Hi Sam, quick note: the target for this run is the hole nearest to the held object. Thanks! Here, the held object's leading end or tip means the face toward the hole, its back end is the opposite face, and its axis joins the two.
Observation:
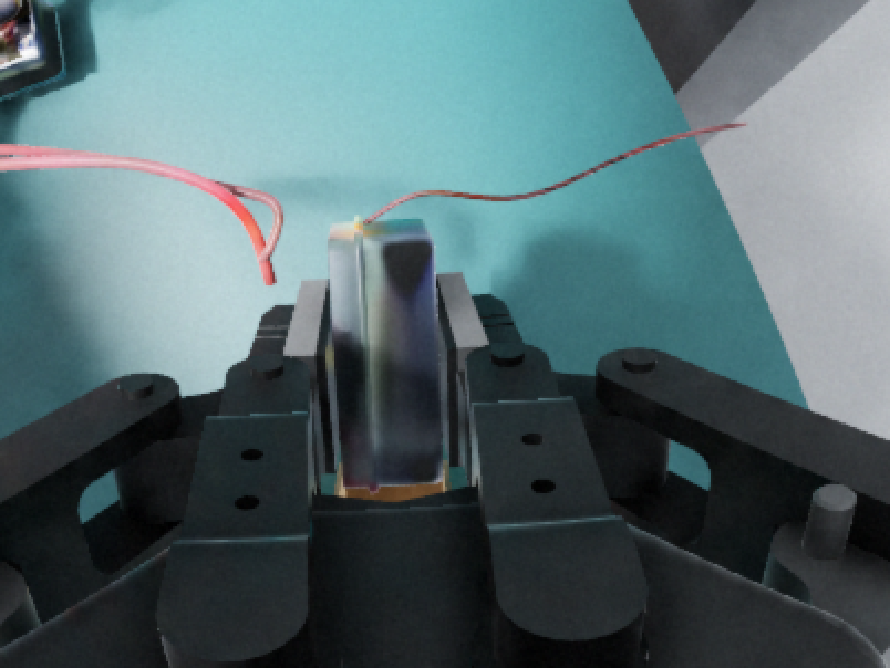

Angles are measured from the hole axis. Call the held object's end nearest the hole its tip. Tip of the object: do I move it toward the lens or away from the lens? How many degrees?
Away from the lens, 2°
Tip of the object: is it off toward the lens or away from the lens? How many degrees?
Toward the lens, 2°
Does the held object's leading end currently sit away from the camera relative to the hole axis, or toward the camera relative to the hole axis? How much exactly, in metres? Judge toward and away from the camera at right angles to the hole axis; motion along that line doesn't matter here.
toward, 0.0054 m
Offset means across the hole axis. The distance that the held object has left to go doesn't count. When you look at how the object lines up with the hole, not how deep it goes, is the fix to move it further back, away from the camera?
Yes
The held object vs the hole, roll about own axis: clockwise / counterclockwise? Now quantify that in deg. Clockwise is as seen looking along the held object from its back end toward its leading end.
counterclockwise, 3°
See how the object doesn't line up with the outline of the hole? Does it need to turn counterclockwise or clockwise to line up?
clockwise
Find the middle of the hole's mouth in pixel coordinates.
[392, 496]
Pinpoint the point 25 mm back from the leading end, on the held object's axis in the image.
[383, 344]
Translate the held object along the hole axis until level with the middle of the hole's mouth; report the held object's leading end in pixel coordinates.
[393, 509]
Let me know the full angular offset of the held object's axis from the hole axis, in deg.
2°
